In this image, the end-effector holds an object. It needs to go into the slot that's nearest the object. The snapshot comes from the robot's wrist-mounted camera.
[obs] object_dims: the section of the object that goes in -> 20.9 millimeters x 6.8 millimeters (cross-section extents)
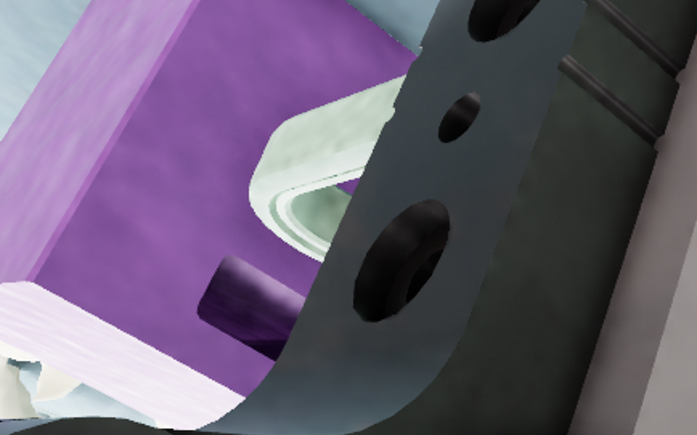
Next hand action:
Tilt the object's tail end 5 degrees toward the bottom of the picture and 4 degrees to the near side, pivoting on its leading end. Shift the object 1.10 cm toward the bottom of the picture and 0.74 cm to the far side. Then guide it straight in.
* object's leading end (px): (304, 218)
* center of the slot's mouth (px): (292, 330)
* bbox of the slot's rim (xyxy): [192, 250, 382, 406]
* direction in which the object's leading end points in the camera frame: [-0.71, 0.21, 0.67]
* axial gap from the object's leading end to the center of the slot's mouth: 1.63 cm
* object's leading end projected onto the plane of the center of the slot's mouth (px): (224, 228)
